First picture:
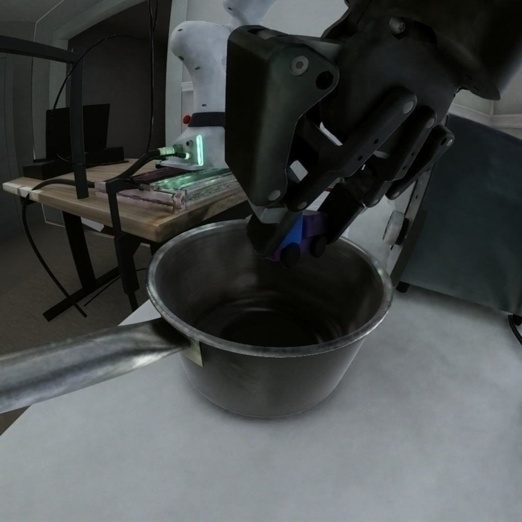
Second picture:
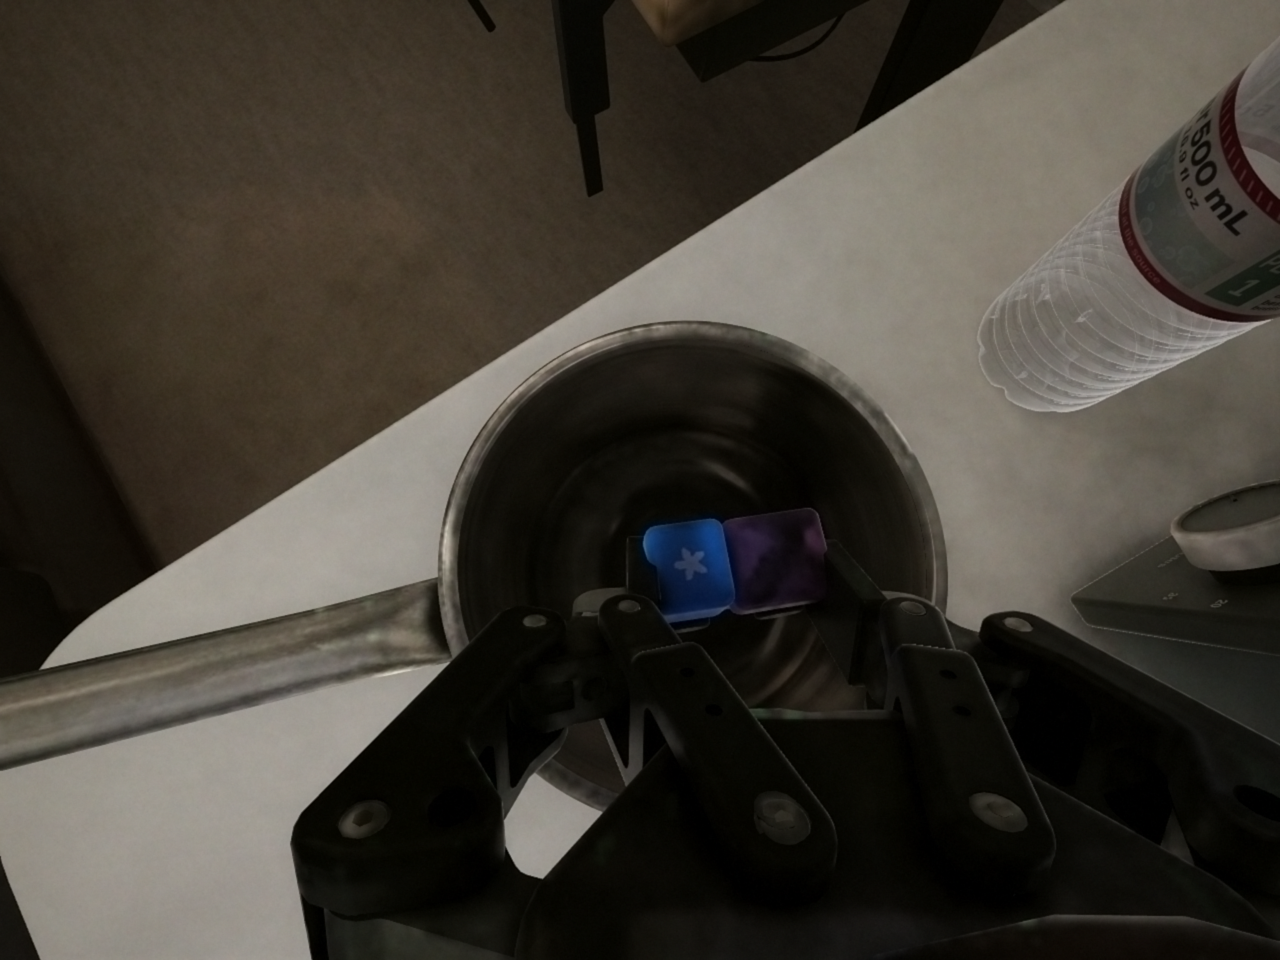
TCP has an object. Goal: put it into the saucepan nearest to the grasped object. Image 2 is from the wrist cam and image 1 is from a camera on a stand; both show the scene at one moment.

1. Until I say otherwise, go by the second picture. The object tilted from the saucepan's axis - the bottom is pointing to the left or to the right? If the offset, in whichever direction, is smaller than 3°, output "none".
left
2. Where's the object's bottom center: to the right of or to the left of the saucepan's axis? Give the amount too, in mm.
right, 8.1 mm
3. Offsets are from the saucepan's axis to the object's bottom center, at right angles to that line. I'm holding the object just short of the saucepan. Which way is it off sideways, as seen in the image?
Right.
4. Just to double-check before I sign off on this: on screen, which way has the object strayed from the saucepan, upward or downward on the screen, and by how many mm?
Downward, 8.4 mm
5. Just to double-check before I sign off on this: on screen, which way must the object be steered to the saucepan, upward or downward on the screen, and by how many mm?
Upward, 8.4 mm
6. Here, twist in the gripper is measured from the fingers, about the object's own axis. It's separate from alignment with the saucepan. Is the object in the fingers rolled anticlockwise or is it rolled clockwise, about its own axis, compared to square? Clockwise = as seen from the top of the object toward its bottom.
anticlockwise
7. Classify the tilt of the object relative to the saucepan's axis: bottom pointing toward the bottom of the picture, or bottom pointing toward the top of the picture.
down
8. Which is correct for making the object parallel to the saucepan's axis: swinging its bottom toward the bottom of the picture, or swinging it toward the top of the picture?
up
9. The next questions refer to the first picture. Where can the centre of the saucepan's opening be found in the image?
(271, 260)
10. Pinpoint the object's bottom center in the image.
(290, 258)
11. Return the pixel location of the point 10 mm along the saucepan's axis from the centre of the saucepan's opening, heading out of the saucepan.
(272, 246)
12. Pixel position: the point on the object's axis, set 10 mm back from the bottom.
(291, 242)
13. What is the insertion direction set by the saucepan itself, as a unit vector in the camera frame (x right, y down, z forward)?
[-0.05, 0.88, 0.48]
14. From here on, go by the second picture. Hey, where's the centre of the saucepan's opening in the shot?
(690, 554)
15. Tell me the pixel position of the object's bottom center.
(719, 581)
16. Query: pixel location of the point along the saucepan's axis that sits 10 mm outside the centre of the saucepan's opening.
(693, 551)
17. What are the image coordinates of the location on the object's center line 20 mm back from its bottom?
(732, 566)
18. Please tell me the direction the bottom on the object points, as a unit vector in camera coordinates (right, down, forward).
[-0.05, 0.35, 0.93]
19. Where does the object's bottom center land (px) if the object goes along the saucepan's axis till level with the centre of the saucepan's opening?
(718, 581)
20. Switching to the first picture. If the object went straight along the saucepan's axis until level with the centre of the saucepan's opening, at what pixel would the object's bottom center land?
(289, 263)
